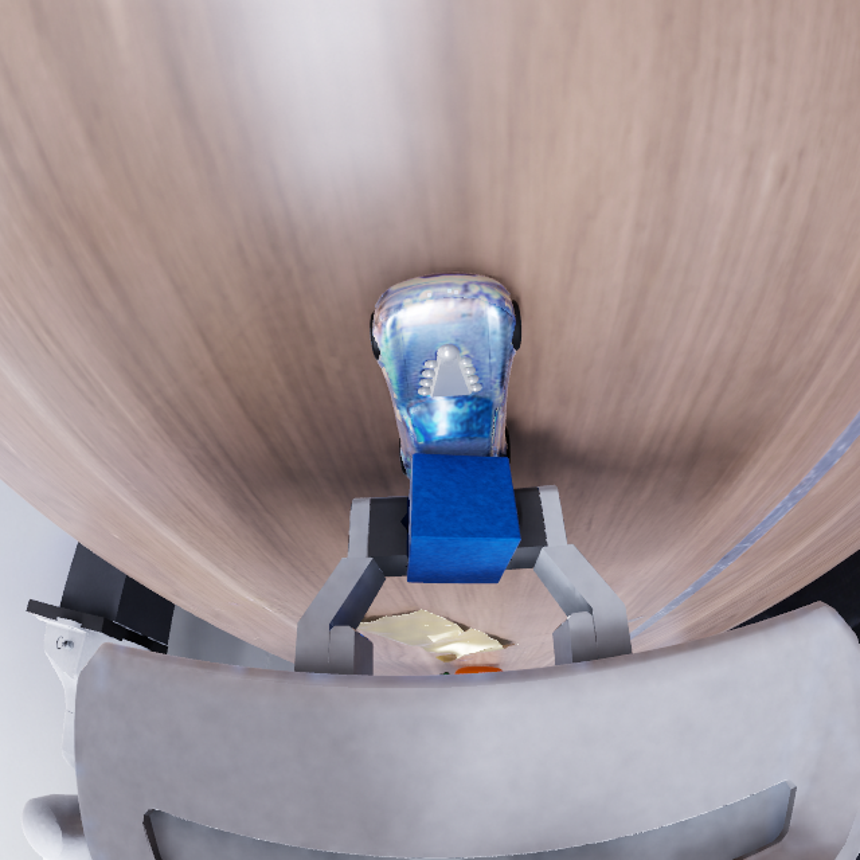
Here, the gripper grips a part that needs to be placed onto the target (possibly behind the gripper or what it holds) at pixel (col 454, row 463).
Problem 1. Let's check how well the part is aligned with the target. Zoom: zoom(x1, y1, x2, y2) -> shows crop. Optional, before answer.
zoom(370, 370, 590, 590)
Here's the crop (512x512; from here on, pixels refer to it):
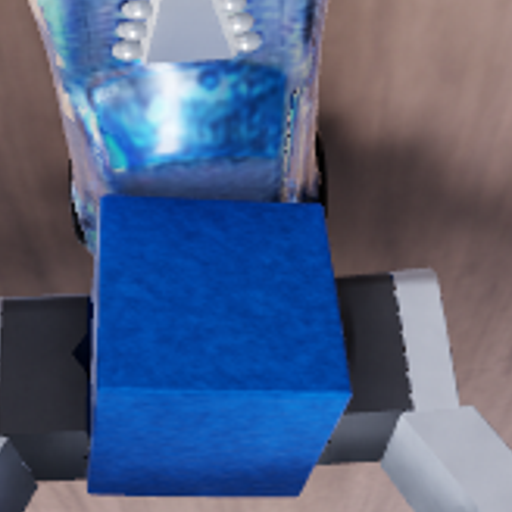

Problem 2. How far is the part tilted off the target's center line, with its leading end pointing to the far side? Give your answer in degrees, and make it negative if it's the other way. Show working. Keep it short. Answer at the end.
If it were straight, the part would be seen about 59° from end-on
It's seen about 53° from end-on
Its back end leans 59 - 53 = 6° to the near side, so its leading end points to the far side
=> 6

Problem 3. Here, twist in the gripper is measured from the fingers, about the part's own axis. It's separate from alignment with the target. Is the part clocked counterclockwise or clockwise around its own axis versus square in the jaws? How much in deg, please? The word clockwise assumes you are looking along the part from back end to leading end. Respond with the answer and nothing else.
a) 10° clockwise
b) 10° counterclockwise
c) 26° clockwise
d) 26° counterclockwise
a

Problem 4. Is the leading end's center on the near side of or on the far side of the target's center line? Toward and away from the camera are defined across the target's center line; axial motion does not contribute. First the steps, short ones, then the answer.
Leading end at (199, 264), target at (198, 218)
Gap along the axis ≈ 2.0 mm
Pushed straight on, it lands at (198, 250)
Its miss has a component of 31.2 px to the far side
Scale that way ≈ 4.6 px/mm
Offset = 31.2 / 4.6 = 6.8 mm
=> far side

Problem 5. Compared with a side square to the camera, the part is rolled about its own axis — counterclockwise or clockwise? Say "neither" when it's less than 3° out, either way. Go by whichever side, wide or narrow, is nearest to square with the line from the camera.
clockwise

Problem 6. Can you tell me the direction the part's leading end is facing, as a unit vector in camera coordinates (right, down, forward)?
[-0.01, -0.72, 0.69]

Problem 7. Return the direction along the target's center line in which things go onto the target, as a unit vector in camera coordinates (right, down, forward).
[-0.02, -0.79, 0.62]

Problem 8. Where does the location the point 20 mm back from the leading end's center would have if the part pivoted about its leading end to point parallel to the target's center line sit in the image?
(207, 419)

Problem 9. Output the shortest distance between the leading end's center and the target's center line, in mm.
6.8 mm
